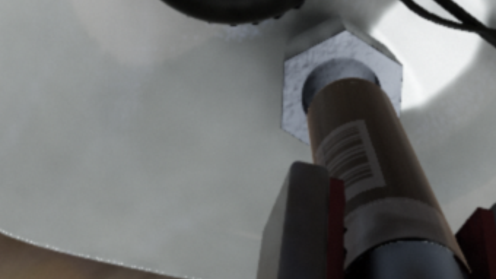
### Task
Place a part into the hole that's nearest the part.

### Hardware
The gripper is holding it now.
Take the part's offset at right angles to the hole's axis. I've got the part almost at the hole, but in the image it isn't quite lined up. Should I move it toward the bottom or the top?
bottom
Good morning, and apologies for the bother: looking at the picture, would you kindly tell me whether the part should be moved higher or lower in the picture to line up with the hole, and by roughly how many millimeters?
Lower, by 4 mm
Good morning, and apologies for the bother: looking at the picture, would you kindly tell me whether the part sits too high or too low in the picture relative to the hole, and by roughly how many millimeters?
Too high, by 4 mm
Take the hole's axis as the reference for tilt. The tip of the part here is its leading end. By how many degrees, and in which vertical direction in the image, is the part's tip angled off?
10° up
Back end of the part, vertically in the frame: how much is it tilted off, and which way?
10°, down
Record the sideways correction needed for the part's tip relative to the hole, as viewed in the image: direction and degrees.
Right, 3°
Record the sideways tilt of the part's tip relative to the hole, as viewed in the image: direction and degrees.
Left, 3°
